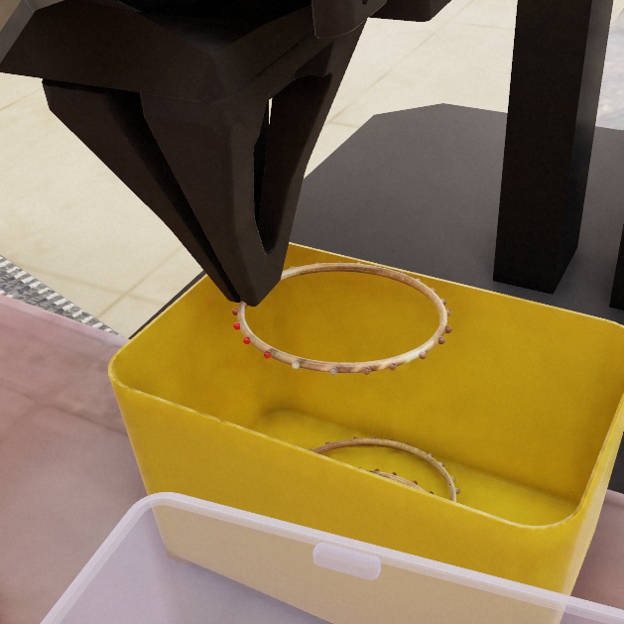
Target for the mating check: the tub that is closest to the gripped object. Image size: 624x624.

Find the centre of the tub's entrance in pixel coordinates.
(375, 355)

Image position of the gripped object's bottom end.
(342, 317)

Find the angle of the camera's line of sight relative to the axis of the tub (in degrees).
52.8°

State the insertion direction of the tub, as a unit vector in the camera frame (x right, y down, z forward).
[0.04, 0.83, 0.56]

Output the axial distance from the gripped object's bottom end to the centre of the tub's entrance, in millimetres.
8.6 mm

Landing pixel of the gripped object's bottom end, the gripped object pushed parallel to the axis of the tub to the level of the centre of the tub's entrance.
(342, 343)

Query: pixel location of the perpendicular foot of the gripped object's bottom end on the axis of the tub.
(375, 329)

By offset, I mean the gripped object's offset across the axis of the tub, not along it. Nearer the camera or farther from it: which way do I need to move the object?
Nearer the camera.

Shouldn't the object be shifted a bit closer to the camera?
Yes

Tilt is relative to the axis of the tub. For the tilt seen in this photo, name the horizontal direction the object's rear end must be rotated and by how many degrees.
Left, 2.4°

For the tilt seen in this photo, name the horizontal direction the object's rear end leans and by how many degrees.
Right, 2.4°

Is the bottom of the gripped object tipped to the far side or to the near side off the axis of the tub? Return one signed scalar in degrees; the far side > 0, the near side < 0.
-4.9

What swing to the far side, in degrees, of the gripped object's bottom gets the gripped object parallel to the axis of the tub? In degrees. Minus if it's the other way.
4.9

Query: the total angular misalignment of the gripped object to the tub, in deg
5.4°
